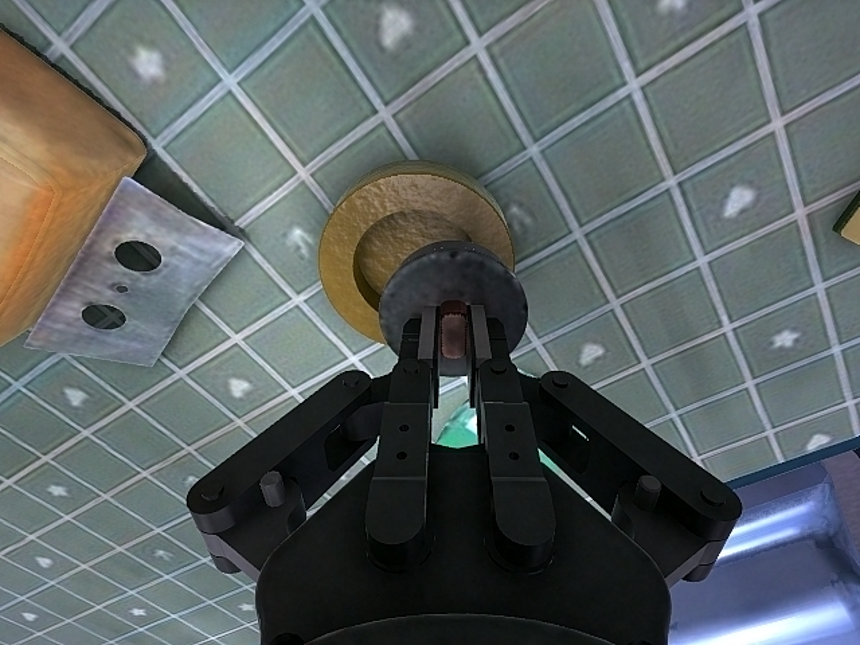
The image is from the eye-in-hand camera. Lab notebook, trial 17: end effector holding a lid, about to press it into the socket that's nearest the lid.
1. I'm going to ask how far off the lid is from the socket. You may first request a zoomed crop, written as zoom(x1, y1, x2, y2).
zoom(300, 130, 660, 490)
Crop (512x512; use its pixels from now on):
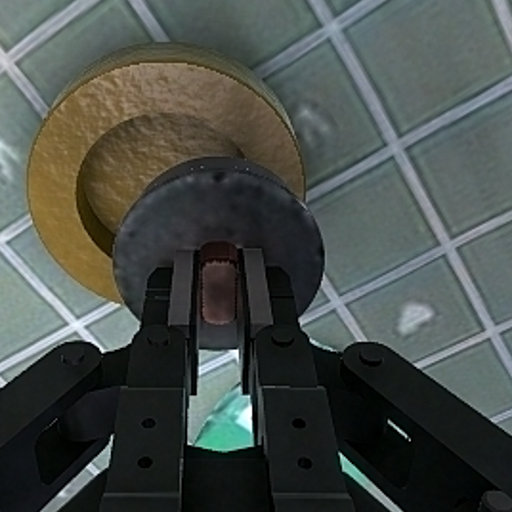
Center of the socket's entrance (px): (165, 200)
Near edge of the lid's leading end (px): (220, 155)
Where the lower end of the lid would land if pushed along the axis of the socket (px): (214, 199)
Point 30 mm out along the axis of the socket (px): (162, 244)
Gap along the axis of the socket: 27.3 mm
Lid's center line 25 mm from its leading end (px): (218, 283)
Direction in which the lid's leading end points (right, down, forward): [0.02, -0.54, 0.84]
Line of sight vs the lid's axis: 30°
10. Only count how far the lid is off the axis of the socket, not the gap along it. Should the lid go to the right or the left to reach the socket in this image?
The left
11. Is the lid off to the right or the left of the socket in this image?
The right
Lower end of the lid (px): (216, 239)
